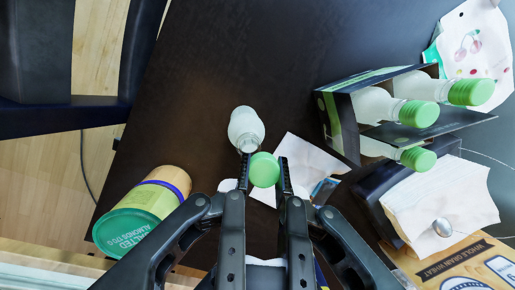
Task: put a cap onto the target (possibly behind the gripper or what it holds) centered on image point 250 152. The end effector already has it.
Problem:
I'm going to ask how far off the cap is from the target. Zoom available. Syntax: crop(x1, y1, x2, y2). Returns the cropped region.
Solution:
crop(220, 100, 320, 200)
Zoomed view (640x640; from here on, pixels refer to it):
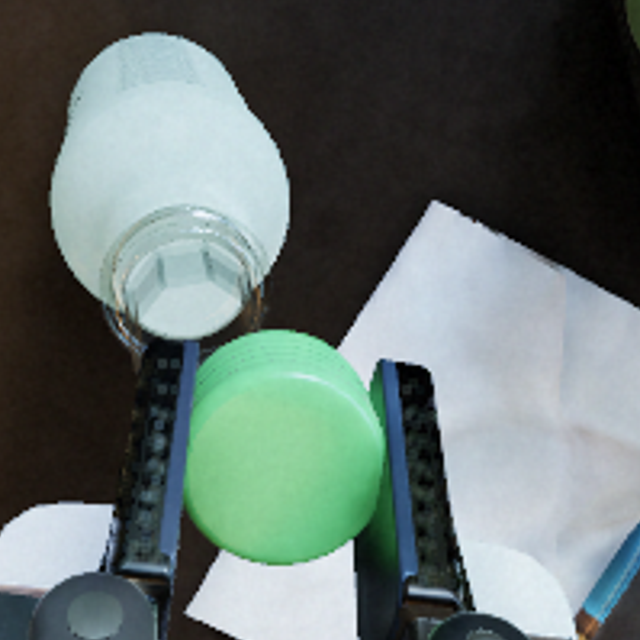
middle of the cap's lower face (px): (275, 420)
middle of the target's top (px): (195, 338)
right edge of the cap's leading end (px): (368, 399)
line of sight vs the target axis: 23°
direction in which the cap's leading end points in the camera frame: [-0.02, -0.21, 0.98]
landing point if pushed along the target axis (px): (260, 373)
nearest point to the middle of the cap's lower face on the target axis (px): (203, 383)
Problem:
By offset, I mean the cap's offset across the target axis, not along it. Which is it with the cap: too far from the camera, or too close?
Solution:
Too far from the camera, 8.0 mm.
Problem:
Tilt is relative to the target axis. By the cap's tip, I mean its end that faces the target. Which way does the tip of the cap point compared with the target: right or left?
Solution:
Right
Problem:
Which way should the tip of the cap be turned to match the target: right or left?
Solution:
Left
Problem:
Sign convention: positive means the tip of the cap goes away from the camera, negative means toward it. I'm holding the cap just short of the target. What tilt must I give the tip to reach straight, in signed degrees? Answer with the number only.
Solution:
-9
